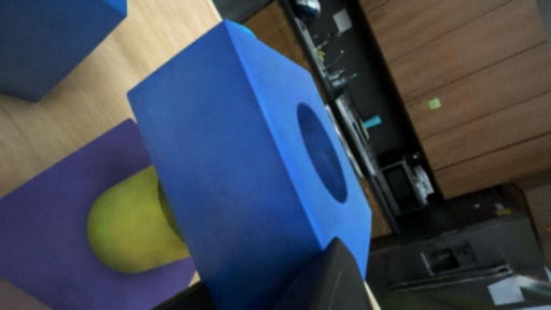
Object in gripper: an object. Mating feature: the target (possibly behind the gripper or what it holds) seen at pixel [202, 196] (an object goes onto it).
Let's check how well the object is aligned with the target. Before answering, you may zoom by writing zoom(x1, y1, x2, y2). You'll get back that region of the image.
zoom(80, 10, 380, 310)
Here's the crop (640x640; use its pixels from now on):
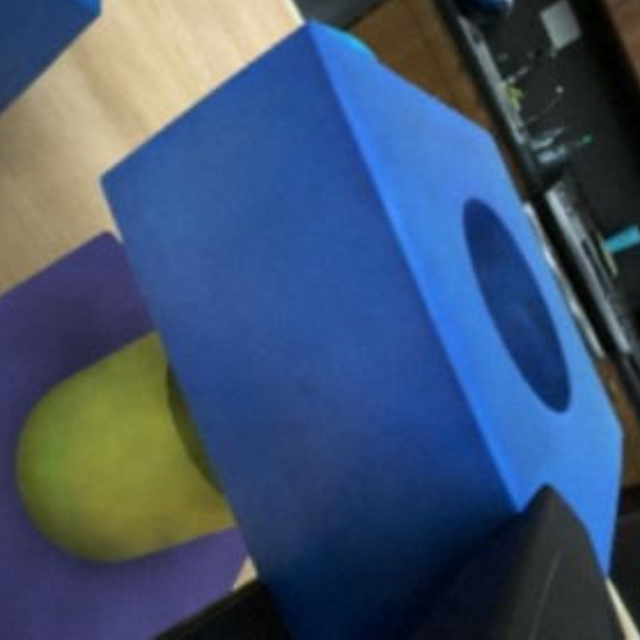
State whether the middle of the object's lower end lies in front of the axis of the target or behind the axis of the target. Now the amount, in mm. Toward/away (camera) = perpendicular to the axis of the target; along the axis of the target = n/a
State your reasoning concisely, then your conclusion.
Leading end at (348, 373), target at (261, 398)
Gap along the axis ≈ 10.1 mm
Pushed straight on, it lands at (308, 390)
Its miss has a component of 46.9 px away from the viewer
Scale that way ≈ 3.47 px/mm
Offset = 46.9 / 3.47 = 13.5 mm
=> Behind, 13.5 mm
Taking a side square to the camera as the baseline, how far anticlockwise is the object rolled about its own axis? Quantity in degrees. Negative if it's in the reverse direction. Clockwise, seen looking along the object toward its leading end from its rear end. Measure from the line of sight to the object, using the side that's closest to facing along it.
1
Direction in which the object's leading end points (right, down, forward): [-0.84, 0.37, 0.40]
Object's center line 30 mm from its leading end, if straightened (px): (487, 313)
